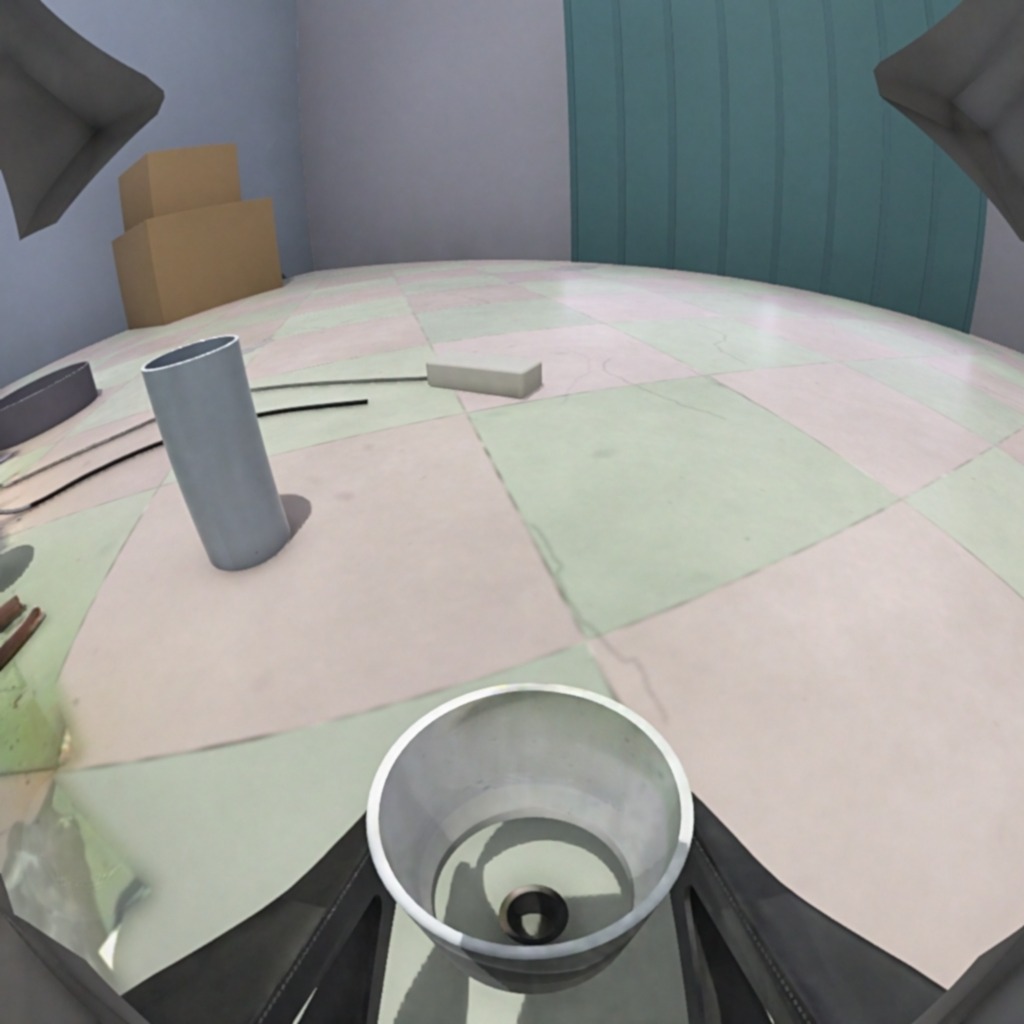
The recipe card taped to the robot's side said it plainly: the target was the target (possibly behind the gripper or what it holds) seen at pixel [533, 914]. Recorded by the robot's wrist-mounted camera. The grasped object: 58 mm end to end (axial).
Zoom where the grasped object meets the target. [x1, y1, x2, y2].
[370, 704, 690, 1024]
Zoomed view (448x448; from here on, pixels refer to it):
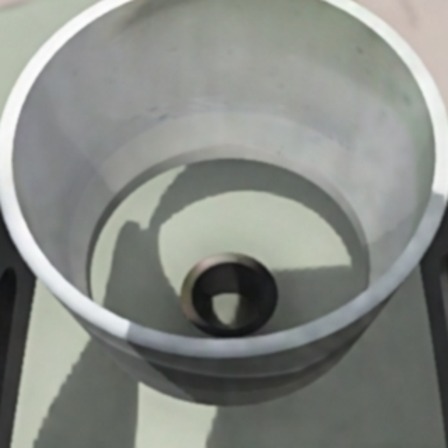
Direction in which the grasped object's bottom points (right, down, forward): [0.04, 0.87, 0.49]
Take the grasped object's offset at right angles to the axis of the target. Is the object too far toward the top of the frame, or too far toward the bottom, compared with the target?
Too far toward the top
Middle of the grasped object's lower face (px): (228,271)
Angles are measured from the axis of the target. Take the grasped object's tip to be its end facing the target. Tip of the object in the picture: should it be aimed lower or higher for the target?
higher
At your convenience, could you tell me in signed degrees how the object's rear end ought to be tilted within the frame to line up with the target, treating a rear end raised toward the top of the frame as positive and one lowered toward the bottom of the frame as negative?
-4°
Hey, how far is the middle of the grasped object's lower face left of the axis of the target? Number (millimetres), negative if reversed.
0.1
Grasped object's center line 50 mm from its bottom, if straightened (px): (227,189)
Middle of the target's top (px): (229,294)
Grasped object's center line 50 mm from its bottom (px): (224,164)
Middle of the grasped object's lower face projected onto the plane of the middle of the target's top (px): (228,275)
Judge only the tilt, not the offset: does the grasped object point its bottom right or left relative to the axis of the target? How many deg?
0°
